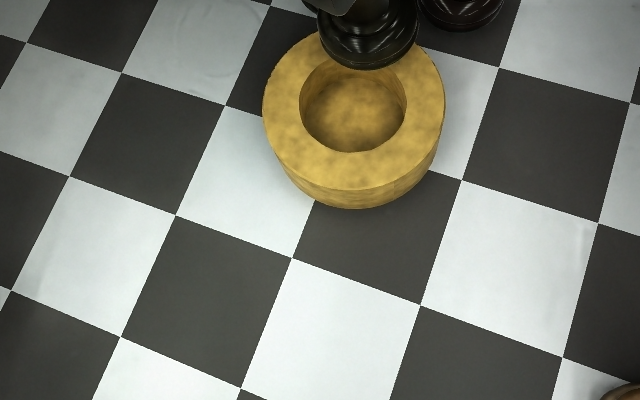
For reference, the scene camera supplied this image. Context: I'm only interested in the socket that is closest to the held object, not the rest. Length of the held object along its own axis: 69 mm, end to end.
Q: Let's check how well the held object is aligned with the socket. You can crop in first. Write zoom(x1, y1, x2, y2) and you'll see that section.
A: zoom(230, 0, 480, 250)
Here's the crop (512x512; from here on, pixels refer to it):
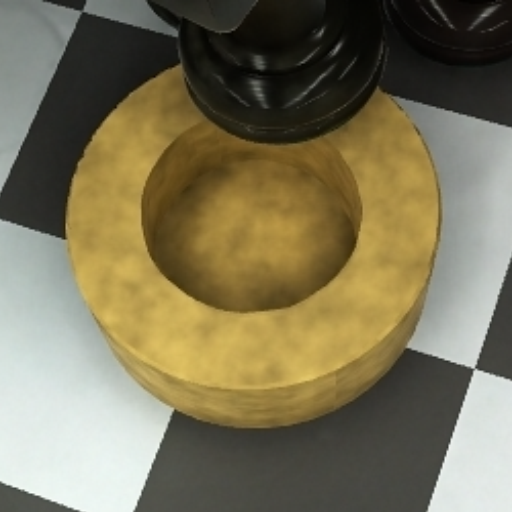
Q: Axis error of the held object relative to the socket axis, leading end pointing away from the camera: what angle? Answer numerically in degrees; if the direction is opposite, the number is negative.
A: -3
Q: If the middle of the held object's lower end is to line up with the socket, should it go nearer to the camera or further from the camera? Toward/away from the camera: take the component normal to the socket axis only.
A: nearer
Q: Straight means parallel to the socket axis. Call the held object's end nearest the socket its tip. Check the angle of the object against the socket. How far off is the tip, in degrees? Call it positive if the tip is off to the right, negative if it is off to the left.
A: +5°
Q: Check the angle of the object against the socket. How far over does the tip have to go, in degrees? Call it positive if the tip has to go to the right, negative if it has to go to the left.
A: -5°
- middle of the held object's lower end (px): (284, 59)
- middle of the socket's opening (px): (250, 208)
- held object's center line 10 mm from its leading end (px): (275, 13)
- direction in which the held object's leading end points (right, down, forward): [0.20, 0.33, 0.92]
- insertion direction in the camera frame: [0.11, 0.28, 0.95]
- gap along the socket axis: 2.1 mm
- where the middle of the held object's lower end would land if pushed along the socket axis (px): (285, 68)
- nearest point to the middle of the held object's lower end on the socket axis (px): (249, 201)
